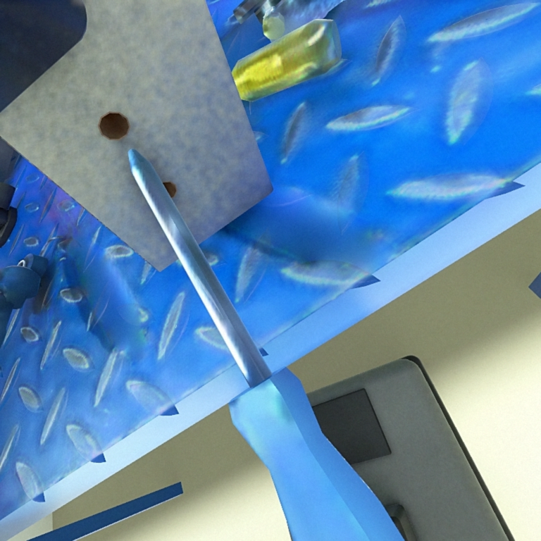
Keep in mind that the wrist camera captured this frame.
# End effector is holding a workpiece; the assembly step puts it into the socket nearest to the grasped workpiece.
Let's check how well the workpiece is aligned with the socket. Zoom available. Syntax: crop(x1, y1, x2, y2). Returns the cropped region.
crop(60, 70, 210, 220)
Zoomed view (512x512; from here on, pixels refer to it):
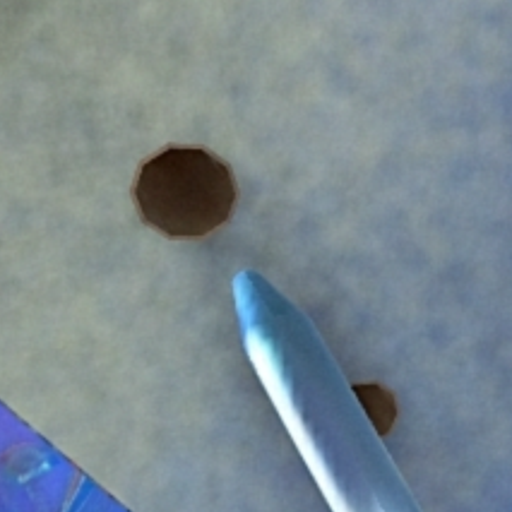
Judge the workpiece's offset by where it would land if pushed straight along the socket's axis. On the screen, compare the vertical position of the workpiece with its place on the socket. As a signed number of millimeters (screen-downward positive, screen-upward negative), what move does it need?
-7 mm
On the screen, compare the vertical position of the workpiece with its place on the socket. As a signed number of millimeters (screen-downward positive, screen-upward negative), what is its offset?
+7 mm
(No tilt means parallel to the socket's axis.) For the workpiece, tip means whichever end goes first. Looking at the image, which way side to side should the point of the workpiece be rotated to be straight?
Right
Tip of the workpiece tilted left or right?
Left
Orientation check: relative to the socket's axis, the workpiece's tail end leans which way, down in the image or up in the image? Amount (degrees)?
down, 22°
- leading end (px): (245, 279)
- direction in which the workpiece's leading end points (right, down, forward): [-0.52, -0.82, 0.22]
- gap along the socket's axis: 1 mm
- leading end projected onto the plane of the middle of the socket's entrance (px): (241, 273)
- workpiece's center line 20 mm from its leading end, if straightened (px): (323, 396)
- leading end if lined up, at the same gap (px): (190, 199)
